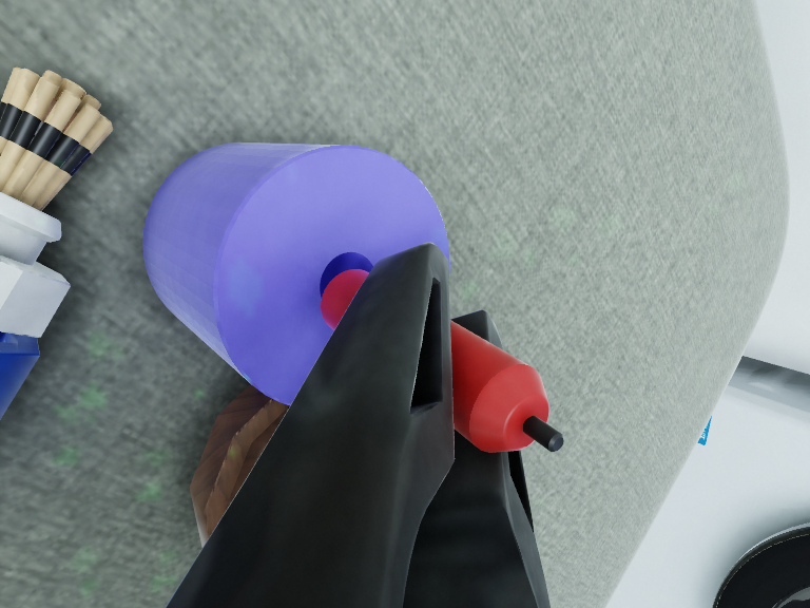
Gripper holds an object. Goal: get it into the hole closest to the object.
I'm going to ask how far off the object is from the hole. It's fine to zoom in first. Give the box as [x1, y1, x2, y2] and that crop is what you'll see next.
[160, 120, 520, 480]
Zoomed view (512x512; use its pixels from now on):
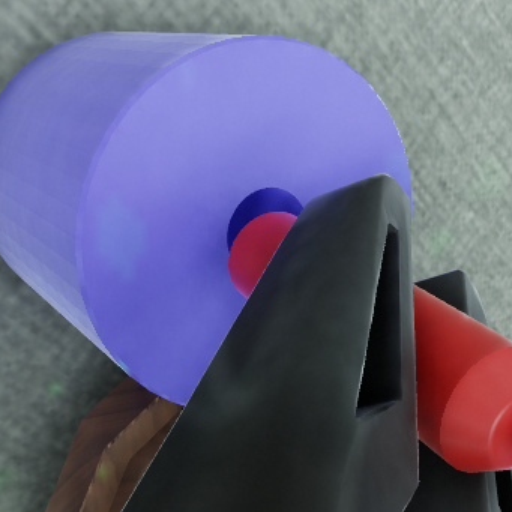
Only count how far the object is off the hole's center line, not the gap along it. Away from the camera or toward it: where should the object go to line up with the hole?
Away from it
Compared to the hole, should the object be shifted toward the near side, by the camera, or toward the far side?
Toward the far side, 4.2 mm.
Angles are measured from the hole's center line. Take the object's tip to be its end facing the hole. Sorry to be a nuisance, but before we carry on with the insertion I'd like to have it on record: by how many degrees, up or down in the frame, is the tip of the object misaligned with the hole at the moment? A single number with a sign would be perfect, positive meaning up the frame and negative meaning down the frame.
+6°
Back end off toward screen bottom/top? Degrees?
Toward screen bottom, 6°
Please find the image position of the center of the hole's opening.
[268, 233]
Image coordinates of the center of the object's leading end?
[270, 256]
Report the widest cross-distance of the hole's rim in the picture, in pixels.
93 px
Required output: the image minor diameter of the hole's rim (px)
78 px
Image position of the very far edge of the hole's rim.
[303, 248]
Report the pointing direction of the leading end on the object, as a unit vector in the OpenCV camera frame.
[-0.54, -0.32, 0.78]
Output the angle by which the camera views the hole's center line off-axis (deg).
33°
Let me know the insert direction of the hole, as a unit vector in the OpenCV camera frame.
[-0.58, -0.23, 0.78]
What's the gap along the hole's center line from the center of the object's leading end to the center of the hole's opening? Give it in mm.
8.7 mm
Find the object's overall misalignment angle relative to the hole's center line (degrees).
6°
